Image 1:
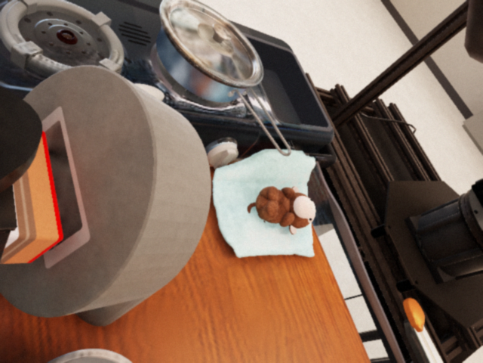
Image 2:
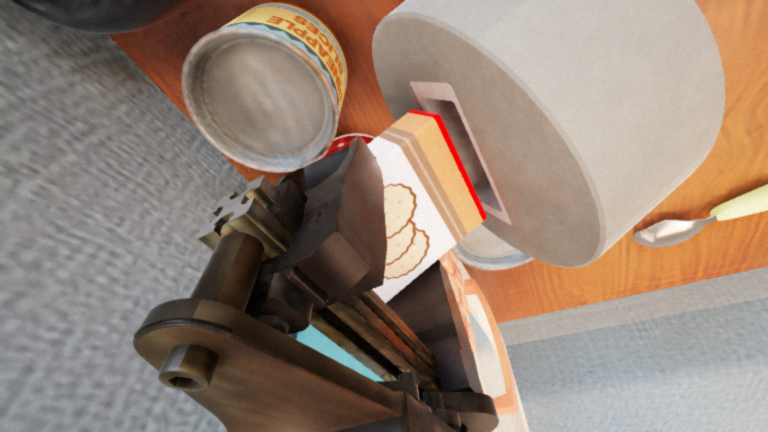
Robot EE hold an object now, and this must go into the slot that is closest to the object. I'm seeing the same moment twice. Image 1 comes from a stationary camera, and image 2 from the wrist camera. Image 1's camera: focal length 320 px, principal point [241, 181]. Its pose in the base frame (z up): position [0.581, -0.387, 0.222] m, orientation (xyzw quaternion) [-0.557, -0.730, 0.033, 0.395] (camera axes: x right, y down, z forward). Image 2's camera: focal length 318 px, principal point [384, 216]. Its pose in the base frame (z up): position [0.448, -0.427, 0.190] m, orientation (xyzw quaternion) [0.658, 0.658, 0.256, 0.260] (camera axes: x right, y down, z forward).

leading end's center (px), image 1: [39, 194]
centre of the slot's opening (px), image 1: [53, 183]
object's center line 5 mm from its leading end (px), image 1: [26, 192]
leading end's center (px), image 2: [452, 165]
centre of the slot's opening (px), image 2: [464, 158]
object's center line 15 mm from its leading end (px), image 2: [421, 191]
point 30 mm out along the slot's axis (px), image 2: [398, 214]
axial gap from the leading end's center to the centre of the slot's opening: 2.8 mm
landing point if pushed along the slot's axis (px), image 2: [458, 160]
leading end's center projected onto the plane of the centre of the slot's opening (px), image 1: [46, 195]

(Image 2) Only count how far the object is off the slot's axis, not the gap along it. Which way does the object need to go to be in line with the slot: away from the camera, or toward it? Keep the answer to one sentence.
It needs to go toward the camera.

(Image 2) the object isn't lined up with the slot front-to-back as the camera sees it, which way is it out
back, away from the camera

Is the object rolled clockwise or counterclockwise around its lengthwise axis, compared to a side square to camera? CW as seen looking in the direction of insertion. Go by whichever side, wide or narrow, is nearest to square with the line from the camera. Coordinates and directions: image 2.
clockwise
